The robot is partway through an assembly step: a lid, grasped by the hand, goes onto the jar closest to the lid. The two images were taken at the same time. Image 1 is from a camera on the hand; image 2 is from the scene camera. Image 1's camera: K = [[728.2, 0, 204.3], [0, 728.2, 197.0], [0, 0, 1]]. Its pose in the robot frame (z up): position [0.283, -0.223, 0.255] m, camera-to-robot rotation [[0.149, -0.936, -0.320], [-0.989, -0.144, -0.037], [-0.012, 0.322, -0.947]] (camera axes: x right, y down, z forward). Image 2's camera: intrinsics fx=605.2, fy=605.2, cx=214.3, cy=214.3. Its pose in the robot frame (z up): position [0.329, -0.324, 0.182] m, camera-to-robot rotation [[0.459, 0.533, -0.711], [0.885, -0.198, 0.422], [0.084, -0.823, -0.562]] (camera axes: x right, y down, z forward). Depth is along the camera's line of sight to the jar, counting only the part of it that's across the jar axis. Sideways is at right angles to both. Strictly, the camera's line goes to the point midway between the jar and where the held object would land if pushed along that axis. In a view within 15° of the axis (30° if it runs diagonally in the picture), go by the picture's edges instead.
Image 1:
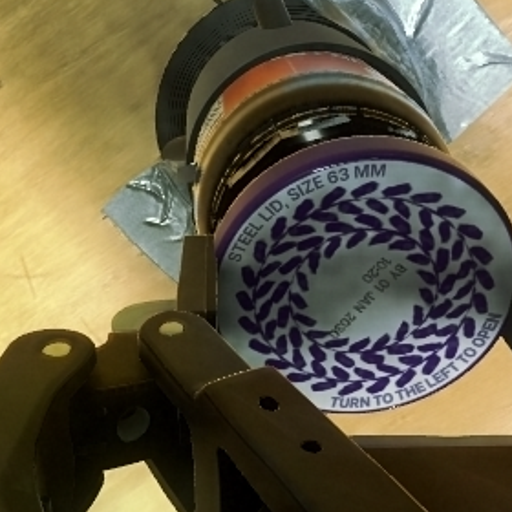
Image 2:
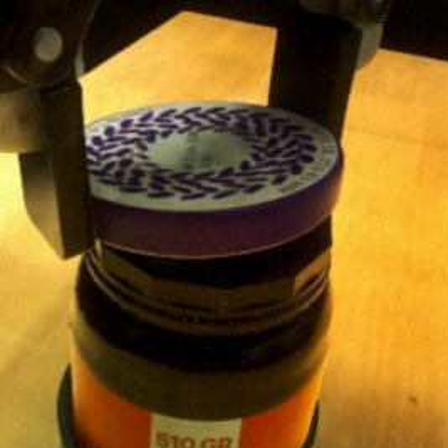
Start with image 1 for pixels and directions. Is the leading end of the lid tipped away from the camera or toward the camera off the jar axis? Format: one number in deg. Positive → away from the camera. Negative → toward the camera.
-8

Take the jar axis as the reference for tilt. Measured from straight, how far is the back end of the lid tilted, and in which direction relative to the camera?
8°, away from the camera

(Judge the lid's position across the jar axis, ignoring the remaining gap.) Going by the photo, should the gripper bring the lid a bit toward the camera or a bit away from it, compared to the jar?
A bit toward the camera, 4 mm.

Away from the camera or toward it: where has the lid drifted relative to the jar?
Away from it

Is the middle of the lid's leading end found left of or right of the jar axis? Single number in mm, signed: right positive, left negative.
0
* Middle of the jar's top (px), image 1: [343, 249]
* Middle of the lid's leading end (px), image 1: [355, 271]
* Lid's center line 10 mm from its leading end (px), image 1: [364, 297]
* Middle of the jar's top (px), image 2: [212, 207]
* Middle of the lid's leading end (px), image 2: [200, 184]
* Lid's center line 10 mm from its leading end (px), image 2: [199, 145]
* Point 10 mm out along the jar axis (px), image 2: [215, 171]
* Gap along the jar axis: 5 mm
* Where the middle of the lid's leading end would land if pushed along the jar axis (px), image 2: [198, 203]
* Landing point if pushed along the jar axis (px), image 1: [351, 261]

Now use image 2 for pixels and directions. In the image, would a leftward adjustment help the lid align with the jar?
No

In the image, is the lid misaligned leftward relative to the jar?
Yes
